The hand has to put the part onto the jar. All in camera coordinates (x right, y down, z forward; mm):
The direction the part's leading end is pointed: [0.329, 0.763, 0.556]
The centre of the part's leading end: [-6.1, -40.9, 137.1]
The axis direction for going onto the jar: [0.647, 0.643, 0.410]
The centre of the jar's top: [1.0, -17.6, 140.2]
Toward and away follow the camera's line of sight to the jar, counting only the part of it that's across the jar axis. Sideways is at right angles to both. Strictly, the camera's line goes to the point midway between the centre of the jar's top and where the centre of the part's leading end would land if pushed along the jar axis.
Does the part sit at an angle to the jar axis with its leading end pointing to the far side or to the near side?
Far side
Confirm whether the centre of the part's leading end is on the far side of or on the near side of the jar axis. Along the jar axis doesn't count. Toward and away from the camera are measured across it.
Far side
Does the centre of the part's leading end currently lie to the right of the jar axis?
Yes
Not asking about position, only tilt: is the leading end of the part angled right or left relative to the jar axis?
Left
